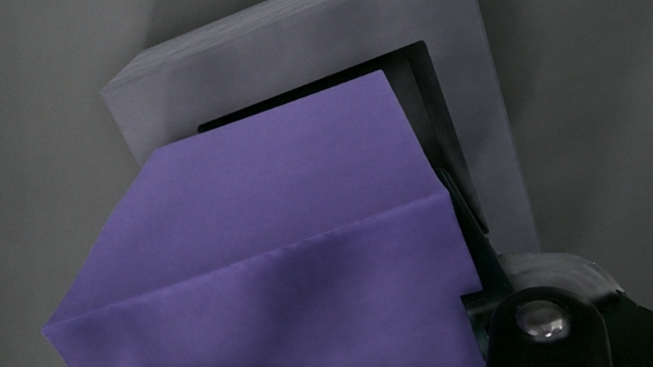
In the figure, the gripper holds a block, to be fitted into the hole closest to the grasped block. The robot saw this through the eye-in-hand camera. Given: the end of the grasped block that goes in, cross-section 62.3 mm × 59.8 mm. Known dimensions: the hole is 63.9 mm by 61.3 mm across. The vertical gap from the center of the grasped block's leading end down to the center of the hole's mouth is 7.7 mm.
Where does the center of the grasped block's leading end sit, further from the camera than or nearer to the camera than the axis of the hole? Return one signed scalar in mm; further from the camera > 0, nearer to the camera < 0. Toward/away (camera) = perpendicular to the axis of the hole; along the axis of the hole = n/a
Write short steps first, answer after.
Leading end at (306, 209), hole at (346, 183)
Gap along the axis ≈ 7.7 mm
Pushed straight in, it lands at (304, 195)
Its miss has a component of 3.0 px further from the camera
Scale that way ≈ 3.29 px/mm
Offset = 3.0 / 3.29 = 0.9 mm
Final answer: 0.9
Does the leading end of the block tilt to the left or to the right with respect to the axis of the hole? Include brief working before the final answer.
Leading end at (306, 209)
30 mm back along its center line: (305, 282)
If it were straight, that would be at (317, 281)
The difference has a component of 12.2 px to the left
At about 4.85 px/mm, that's 12.2 / 4.85 = 2.5 mm
Its back end leans asin(2.5 / 30) = 5° that way, so its leading end points to the right
Final answer: right
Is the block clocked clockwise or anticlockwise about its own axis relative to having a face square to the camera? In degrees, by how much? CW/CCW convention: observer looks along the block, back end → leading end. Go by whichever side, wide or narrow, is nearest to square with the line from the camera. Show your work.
Across its leading end, its midline runs from (200, 242) to (421, 173)
Square to the camera, that would run from (190, 206) to (426, 213)
So it's rolled about 21° anticlockwise
Final answer: anticlockwise, 21°
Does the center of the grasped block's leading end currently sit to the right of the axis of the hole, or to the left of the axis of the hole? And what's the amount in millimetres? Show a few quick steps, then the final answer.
Leading end at (306, 209), hole at (346, 183)
Gap along the axis ≈ 7.7 mm
Pushed straight in, it lands at (304, 195)
Its miss has a component of 44.0 px to the left
Scale that way ≈ 3.69 px/mm
Offset = 44.0 / 3.69 = 11.9 mm
Final answer: left, 11.9 mm
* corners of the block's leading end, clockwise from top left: (153, 148), (386, 66), (453, 268), (242, 326)
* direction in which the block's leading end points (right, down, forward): [0.07, -0.34, 0.94]
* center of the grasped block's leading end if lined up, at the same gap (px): (351, 196)
